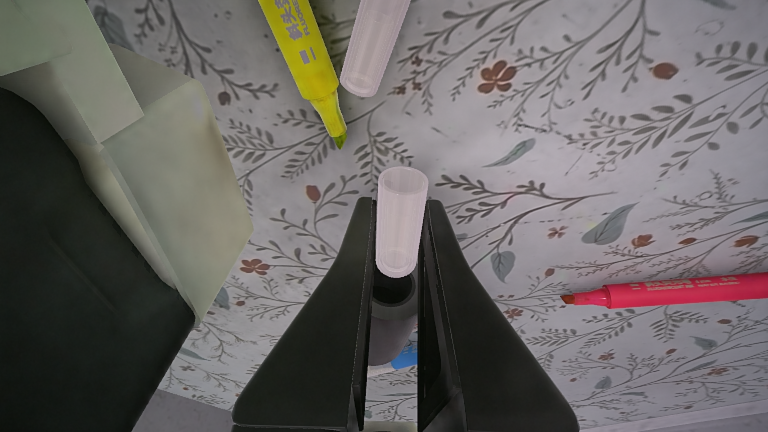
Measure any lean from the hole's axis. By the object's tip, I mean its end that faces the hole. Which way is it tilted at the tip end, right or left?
right
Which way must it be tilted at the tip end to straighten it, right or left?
left
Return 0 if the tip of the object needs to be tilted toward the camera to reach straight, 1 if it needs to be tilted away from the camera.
1
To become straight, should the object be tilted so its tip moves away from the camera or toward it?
It should be tilted so its tip moves away from the camera.
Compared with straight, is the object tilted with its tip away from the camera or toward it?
It's tilted with its tip toward the camera.
